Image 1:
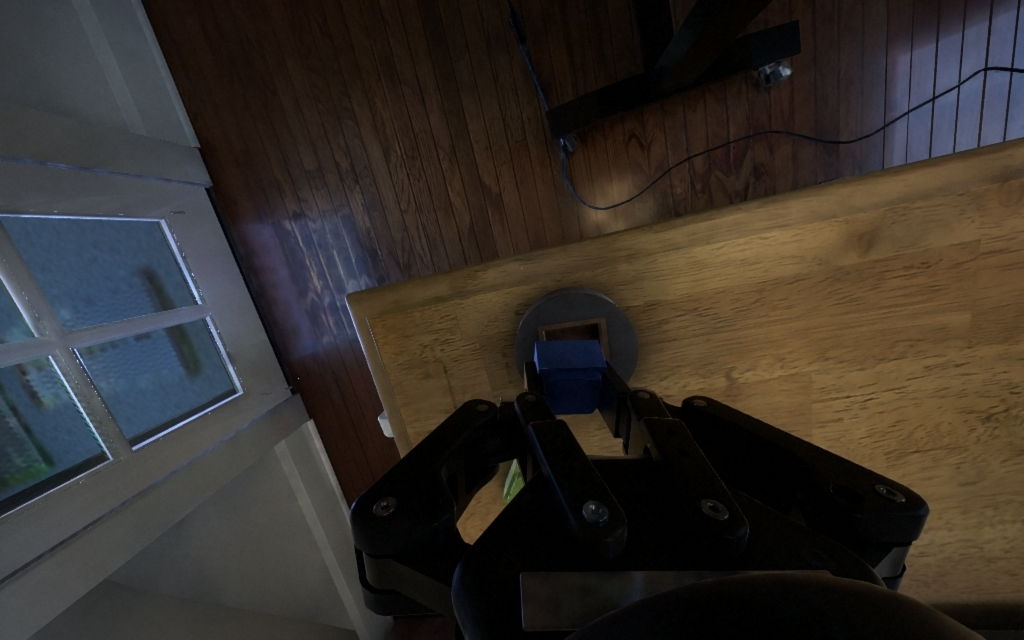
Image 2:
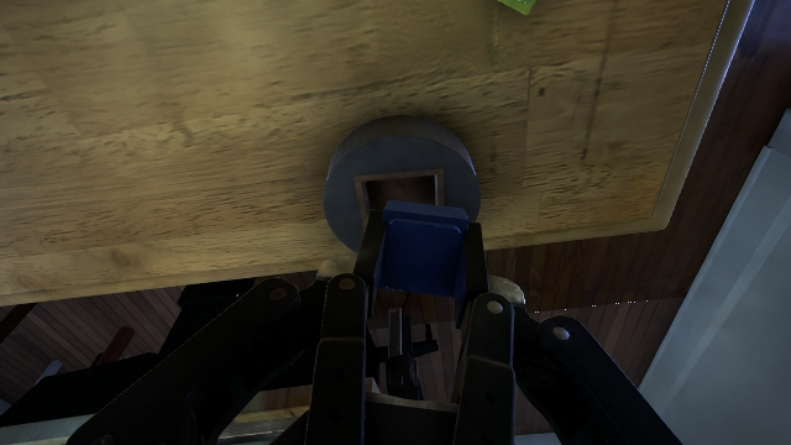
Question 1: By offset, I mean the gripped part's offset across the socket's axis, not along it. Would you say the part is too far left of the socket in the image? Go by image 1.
Yes

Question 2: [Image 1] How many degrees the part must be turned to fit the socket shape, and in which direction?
11° counterclockwise

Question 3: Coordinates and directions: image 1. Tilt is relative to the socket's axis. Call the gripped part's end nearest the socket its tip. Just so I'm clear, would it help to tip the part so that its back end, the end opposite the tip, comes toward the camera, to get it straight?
Yes

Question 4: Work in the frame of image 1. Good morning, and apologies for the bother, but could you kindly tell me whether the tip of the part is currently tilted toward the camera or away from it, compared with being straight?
Toward

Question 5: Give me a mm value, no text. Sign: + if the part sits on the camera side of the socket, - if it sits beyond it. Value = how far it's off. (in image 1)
3.6

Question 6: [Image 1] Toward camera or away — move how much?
3.6 mm away from the camera.
